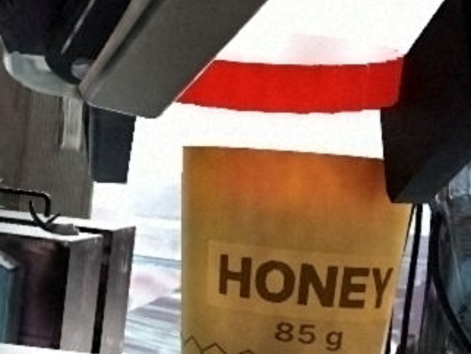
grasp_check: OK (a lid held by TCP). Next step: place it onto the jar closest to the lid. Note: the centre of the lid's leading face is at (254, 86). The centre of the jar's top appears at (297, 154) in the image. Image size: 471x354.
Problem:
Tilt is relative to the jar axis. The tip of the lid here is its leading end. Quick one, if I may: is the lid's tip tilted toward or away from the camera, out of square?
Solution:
Away
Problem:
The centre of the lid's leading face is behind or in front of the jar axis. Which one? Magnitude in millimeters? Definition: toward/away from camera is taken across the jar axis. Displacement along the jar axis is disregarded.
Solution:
Can't tell exactly from this view: somewhere between 22.0 mm in front and 8.0 mm behind. I'd look again from closer, or from another side.
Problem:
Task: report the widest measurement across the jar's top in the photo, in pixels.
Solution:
239
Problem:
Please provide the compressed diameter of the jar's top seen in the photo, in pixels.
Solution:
8
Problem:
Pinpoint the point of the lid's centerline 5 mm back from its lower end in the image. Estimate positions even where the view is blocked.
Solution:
(256, 59)
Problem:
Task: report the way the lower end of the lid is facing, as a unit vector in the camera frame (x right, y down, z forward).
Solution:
[-0.03, 0.96, 0.28]
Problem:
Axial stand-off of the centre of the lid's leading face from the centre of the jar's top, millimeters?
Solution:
10.9 mm
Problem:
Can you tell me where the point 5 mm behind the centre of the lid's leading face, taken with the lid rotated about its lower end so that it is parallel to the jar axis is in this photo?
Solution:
(256, 59)
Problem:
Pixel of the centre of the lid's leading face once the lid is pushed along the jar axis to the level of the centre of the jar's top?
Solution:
(248, 147)
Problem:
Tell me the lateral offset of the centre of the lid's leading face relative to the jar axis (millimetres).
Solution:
19.7
